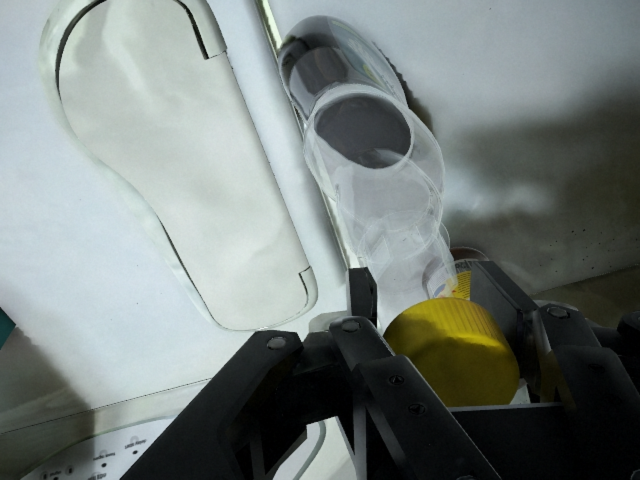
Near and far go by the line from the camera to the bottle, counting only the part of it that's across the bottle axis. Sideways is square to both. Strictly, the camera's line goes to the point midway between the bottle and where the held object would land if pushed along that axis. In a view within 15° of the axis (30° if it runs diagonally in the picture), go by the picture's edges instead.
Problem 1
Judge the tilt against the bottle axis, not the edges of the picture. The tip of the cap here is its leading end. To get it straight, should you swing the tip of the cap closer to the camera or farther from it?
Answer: closer
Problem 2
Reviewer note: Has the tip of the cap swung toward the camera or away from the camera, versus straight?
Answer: The tip has swung 9° away from the camera.
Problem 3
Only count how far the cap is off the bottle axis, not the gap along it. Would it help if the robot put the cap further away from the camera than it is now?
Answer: No
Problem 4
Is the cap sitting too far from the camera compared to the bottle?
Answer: Yes
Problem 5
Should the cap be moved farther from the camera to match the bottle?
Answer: No
